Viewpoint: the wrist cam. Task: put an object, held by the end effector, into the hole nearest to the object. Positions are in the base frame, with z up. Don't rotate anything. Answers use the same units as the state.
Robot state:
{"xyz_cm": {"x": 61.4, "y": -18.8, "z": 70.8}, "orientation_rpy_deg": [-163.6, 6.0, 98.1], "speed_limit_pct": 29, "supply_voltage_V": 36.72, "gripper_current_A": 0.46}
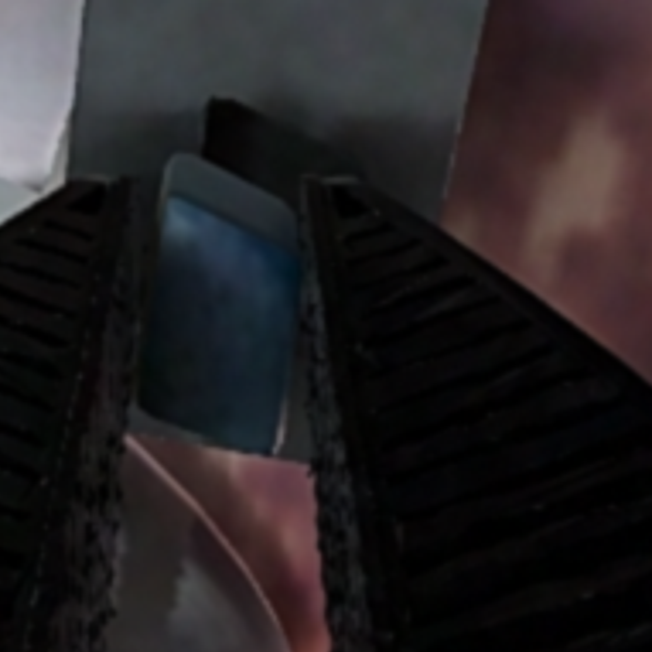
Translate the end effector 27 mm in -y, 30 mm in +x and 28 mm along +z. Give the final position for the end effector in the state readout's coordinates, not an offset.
{"x": 64.4, "y": -21.5, "z": 73.6}
